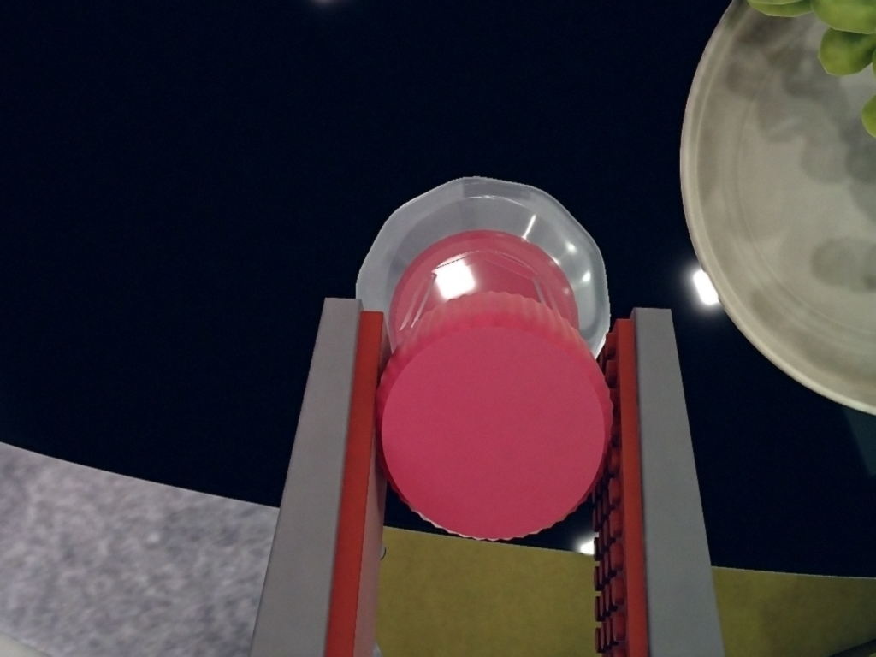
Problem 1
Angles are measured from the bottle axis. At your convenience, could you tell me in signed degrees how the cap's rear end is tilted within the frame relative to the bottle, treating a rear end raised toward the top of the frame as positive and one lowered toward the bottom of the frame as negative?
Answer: -7°
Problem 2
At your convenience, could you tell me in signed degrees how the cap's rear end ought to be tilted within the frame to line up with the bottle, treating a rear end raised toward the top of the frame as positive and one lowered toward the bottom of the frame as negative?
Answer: +7°
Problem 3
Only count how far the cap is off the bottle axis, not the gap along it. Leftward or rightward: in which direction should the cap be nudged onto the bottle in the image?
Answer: Leftward
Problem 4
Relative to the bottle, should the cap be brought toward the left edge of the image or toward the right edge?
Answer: It should be brought toward the left edge.
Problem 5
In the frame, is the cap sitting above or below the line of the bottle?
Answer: Below
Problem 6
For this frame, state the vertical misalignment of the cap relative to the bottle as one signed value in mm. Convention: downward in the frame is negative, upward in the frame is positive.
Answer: -8.3 mm
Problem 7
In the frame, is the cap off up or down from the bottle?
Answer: down
